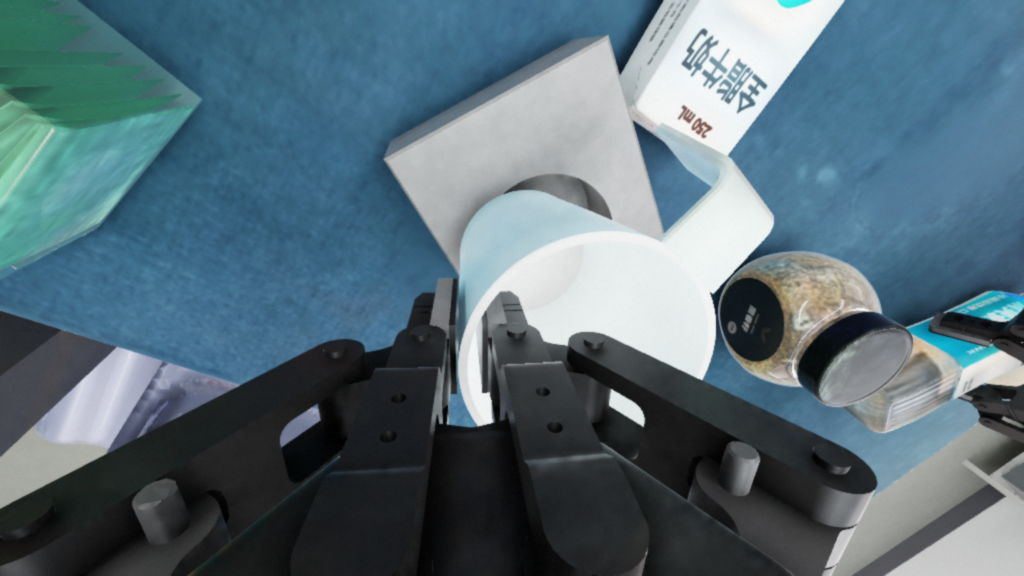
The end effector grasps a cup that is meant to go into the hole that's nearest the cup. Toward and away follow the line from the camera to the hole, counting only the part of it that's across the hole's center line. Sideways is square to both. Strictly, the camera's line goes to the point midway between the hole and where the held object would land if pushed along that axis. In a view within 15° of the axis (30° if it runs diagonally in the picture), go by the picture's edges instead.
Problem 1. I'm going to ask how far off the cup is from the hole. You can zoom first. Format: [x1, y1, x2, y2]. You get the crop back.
[330, 90, 700, 460]
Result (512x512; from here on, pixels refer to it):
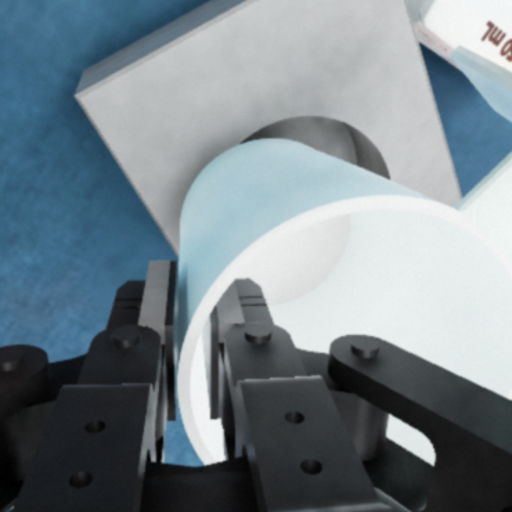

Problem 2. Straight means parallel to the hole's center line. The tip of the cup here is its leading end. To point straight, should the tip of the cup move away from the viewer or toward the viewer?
toward

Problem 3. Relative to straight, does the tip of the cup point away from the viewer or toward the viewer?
away

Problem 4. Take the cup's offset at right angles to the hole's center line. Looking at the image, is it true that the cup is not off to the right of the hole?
Yes

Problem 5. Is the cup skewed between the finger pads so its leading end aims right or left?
left

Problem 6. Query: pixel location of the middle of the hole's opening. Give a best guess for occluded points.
[301, 212]

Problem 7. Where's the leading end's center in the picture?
[268, 227]

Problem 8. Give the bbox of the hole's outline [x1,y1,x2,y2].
[206, 116, 392, 294]

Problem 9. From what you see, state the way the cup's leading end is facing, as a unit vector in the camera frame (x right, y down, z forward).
[-0.17, -0.38, 0.91]

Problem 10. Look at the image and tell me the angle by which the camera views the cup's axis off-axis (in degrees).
21.5°

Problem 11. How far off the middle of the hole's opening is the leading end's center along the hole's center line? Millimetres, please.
6.3 mm
